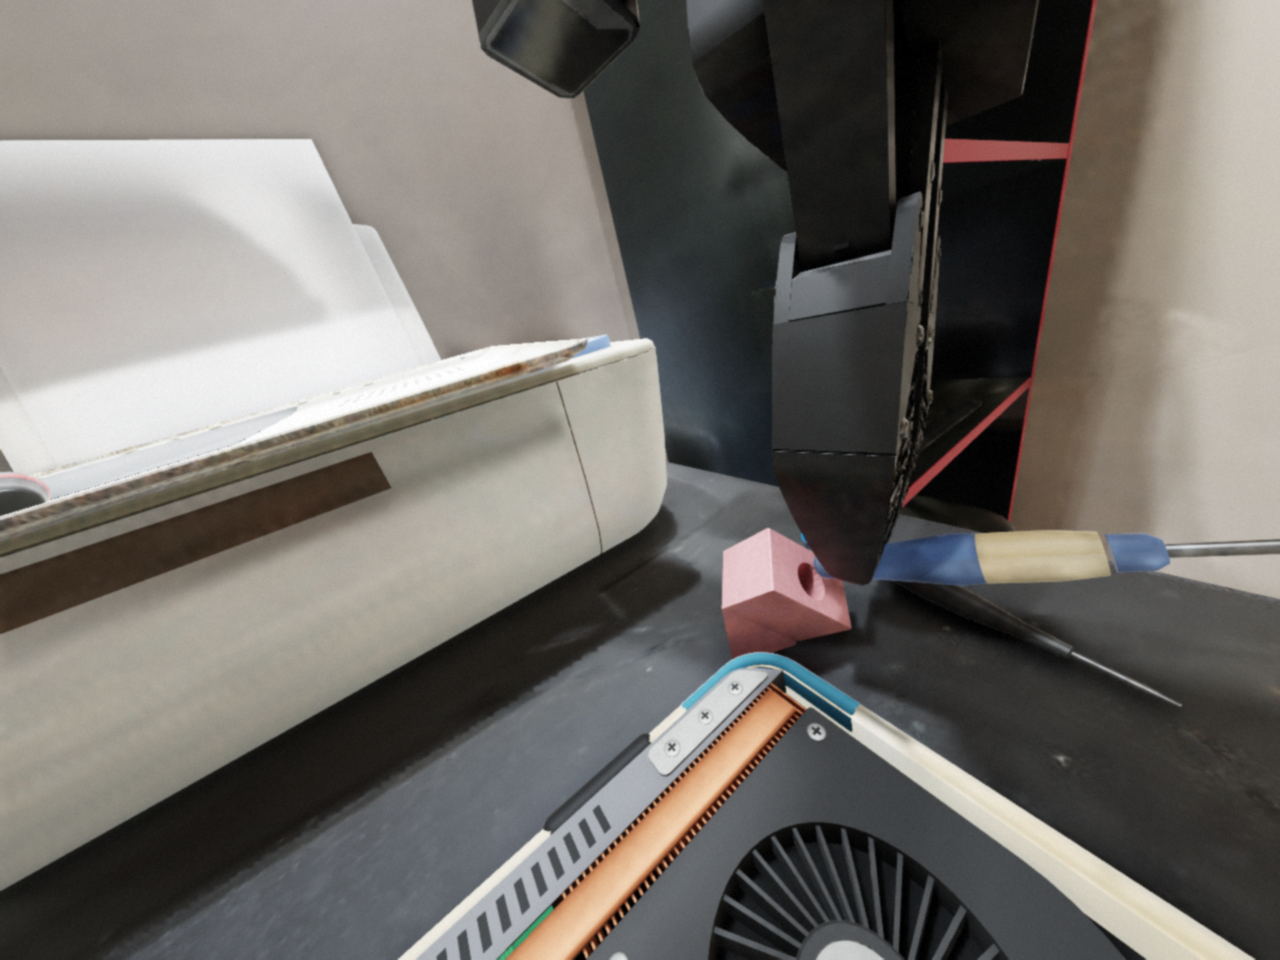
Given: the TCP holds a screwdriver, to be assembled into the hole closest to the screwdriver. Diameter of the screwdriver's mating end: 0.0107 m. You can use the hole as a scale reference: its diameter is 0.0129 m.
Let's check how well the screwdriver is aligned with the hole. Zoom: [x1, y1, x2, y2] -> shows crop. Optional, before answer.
[750, 420, 950, 620]
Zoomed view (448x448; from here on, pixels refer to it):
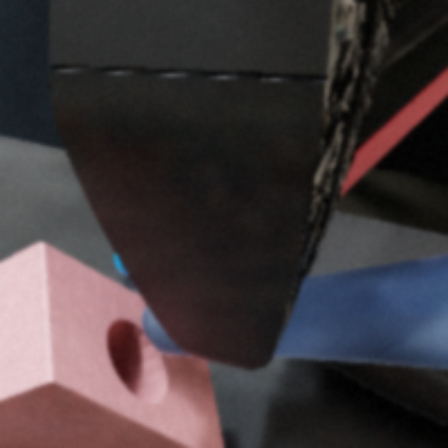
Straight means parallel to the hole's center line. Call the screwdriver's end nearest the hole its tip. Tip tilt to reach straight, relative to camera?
7° away from the camera.
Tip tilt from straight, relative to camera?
7° toward the camera.
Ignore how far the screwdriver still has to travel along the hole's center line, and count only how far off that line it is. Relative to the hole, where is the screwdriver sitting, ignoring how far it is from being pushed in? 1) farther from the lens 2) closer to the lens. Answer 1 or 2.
1
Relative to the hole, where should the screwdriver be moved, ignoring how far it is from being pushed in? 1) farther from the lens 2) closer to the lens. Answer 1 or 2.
2
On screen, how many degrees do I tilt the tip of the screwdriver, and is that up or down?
18°, down
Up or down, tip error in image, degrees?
Up 18°
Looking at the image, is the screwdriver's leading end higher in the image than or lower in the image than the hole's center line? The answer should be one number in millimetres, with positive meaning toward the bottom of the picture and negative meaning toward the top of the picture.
-4.4
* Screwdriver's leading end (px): (147, 324)
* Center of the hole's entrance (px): (137, 360)
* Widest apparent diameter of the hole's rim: 92 px
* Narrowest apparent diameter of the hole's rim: 47 px
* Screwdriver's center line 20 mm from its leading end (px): (291, 318)
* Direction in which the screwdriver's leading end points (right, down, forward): [-0.67, 0.20, 0.71]
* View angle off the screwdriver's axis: 67 degrees
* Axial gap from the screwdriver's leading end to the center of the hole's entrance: 1.6 mm
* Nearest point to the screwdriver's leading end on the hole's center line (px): (146, 357)
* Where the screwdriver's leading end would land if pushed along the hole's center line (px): (139, 327)
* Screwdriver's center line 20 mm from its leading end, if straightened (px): (268, 277)
